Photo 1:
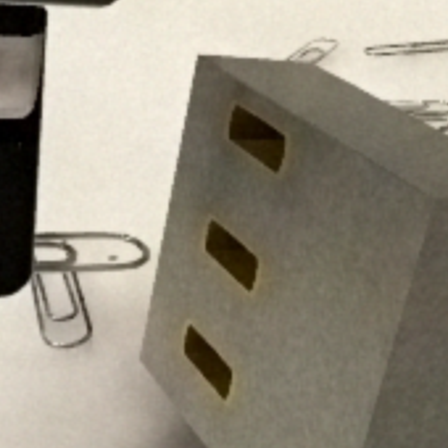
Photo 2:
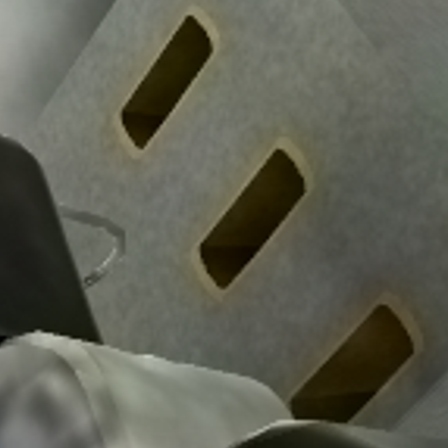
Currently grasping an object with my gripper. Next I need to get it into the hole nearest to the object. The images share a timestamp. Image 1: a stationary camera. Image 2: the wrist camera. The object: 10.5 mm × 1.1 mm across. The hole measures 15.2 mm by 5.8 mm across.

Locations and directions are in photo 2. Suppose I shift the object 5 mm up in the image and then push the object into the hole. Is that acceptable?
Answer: Not yet. Tilt the object's rear end 10 deg down in the image and 6 deg away from the camera, pivoting on its leading end. Then make that move, and slide it straight in.

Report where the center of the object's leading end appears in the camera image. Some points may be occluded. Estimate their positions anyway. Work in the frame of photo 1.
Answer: x=149, y=250

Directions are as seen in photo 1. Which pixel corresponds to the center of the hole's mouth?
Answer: x=230, y=253

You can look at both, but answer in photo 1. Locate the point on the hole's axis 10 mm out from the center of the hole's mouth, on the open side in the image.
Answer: x=172, y=257

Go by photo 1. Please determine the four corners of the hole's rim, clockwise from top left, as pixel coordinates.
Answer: x=210, y=216, x=259, y=259, x=251, y=294, x=203, y=249

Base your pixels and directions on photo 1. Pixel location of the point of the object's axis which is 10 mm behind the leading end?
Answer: x=78, y=251

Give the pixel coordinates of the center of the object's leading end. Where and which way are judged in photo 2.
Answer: x=112, y=269

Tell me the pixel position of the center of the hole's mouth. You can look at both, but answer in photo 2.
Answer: x=250, y=220

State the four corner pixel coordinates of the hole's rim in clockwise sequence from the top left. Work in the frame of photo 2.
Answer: x=280, y=142, x=311, y=187, x=220, y=295, x=194, y=251

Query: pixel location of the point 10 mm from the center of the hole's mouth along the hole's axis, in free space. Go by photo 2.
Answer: x=169, y=218

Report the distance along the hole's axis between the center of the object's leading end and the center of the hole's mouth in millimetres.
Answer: 16 mm

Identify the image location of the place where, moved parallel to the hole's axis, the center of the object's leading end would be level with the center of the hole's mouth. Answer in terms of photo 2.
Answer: x=246, y=269

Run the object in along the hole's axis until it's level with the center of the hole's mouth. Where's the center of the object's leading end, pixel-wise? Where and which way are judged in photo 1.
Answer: x=245, y=245
